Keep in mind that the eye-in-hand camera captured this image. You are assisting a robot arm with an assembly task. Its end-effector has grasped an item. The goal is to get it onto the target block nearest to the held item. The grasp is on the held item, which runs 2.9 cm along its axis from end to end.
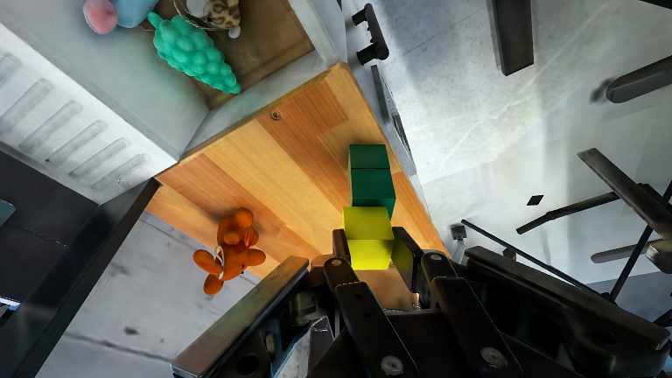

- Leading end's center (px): (362, 222)
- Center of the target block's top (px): (372, 212)
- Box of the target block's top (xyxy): [350, 198, 396, 225]
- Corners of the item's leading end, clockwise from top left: (342, 206), (386, 206), (380, 236), (341, 236)
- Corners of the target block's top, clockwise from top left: (352, 198), (396, 198), (390, 225), (350, 225)
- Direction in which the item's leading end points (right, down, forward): [-0.03, -0.60, 0.80]
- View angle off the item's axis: 44.5 degrees
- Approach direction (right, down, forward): [0.00, -0.72, 0.70]
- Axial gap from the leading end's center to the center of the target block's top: 4.2 mm
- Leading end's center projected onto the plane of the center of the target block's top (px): (362, 217)
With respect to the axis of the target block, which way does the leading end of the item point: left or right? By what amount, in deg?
Left, 2.7 degrees
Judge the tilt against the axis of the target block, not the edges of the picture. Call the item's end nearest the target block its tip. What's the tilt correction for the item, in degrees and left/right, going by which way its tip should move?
2.7° right
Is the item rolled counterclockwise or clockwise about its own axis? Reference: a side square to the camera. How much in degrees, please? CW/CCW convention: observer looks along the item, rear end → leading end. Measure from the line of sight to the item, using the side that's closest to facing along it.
Clockwise, 11.4 degrees
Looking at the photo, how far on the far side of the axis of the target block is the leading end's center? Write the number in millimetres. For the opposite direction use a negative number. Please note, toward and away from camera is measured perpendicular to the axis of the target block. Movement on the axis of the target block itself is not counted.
+4.3
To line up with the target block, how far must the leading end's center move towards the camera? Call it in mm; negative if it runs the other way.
+4.3
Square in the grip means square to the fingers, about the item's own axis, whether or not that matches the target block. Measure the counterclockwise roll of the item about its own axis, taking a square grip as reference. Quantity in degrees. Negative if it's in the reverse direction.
-1.2
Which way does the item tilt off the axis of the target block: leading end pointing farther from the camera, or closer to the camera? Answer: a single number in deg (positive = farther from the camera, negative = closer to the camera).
+8.5
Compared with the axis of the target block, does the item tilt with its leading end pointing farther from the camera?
Yes
